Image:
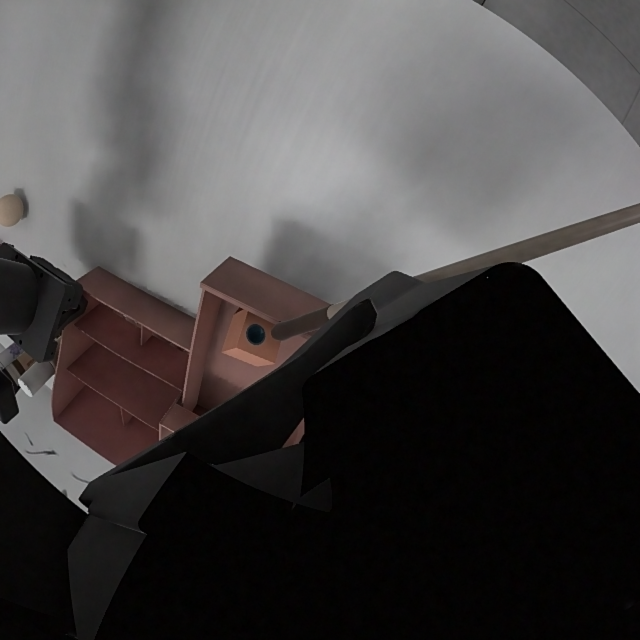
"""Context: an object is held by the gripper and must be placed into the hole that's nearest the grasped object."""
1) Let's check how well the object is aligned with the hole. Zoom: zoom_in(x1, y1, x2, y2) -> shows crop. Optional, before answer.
zoom_in(210, 290, 330, 410)
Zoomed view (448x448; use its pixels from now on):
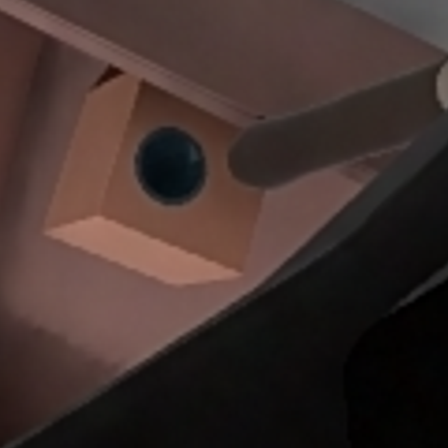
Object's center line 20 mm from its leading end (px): (330, 134)
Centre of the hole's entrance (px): (171, 166)
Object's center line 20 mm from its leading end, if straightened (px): (343, 132)
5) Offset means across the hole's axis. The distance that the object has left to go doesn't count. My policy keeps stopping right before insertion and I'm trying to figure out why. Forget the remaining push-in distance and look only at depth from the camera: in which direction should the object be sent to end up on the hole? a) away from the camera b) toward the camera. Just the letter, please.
a
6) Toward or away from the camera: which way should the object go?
Away from the camera
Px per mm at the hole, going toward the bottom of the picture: 7.1
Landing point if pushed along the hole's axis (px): (160, 189)
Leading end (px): (252, 160)
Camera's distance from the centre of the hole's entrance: 17.0 cm
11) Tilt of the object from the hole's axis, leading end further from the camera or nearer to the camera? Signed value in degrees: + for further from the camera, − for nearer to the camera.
5
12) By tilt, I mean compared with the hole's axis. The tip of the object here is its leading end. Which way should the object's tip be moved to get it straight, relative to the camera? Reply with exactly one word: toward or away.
toward
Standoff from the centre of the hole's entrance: 0.0266 m
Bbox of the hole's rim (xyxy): [140, 133, 201, 199]
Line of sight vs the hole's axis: 27°
